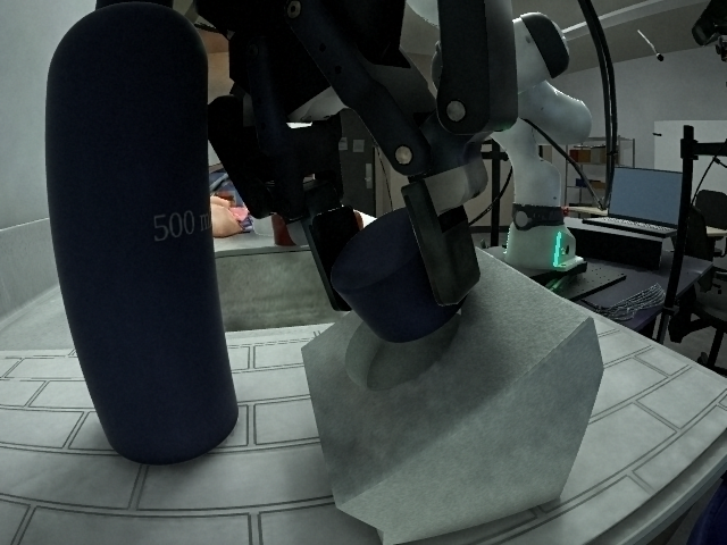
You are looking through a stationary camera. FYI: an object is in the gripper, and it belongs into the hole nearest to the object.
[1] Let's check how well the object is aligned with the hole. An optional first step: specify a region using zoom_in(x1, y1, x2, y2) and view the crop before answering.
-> zoom_in(320, 180, 560, 420)
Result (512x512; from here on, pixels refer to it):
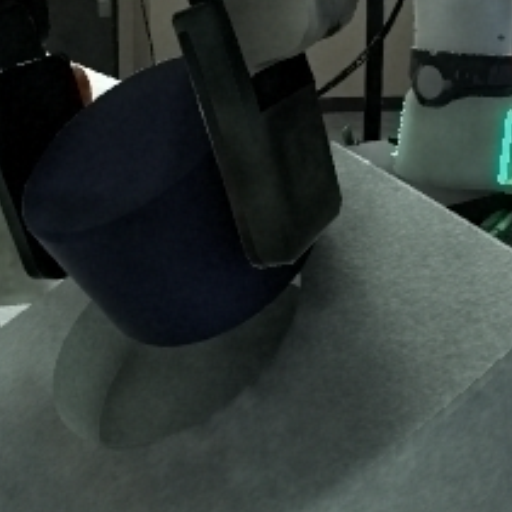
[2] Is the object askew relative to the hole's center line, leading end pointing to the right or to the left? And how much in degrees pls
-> 1° right
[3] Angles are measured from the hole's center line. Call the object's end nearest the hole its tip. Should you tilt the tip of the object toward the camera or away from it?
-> toward
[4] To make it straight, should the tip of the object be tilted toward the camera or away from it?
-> The tip should be tilted 3° toward the camera.
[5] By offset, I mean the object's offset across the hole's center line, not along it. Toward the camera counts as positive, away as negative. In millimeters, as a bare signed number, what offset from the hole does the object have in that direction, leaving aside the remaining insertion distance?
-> -8.5
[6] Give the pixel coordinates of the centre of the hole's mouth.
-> (169, 325)
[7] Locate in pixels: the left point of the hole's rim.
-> (55, 406)
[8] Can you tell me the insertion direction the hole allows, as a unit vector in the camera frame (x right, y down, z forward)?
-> [0.55, 0.72, 0.43]
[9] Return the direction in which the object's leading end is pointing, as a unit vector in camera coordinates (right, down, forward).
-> [0.56, 0.68, 0.47]
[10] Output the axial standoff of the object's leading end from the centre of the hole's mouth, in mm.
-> 1.5
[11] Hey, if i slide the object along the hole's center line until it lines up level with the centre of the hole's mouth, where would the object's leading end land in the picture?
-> (215, 256)
